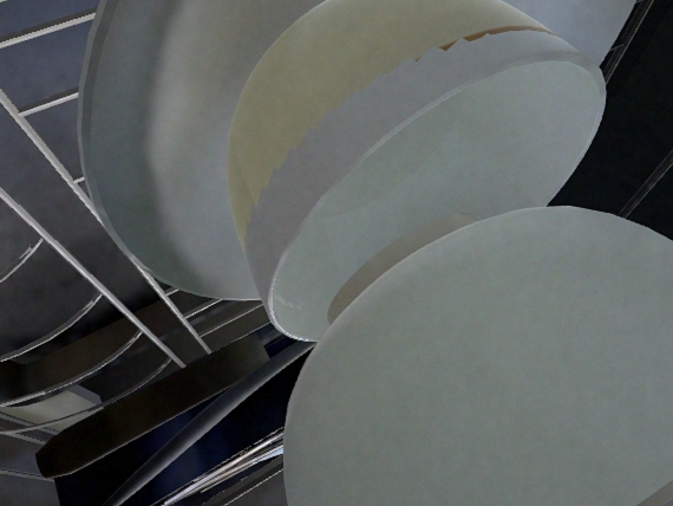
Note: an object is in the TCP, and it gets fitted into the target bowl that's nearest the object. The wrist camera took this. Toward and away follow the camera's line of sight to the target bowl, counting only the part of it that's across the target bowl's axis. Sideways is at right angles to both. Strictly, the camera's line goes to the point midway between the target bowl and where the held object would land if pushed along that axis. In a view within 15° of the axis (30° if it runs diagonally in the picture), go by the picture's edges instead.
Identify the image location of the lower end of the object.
(407, 276)
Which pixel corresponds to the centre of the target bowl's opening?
(442, 225)
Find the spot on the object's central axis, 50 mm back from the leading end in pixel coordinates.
(523, 442)
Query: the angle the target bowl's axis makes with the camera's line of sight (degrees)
68.7 degrees
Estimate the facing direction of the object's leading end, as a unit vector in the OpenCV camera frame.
[-0.52, -0.77, 0.37]
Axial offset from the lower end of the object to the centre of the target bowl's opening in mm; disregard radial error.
10.4 mm
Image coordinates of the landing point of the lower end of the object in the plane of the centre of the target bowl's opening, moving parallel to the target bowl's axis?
(386, 247)
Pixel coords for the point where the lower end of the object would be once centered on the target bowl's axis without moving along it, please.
(463, 251)
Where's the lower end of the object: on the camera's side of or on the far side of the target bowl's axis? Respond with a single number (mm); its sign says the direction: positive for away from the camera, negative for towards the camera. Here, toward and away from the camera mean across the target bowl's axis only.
-12.4
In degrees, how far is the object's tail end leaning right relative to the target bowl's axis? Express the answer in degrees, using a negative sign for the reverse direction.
-0.4
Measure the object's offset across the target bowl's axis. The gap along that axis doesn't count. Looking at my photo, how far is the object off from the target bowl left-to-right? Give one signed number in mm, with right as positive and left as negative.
-16.5 mm
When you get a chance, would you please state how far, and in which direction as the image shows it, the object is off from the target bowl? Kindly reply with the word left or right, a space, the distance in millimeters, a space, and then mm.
left 16.5 mm
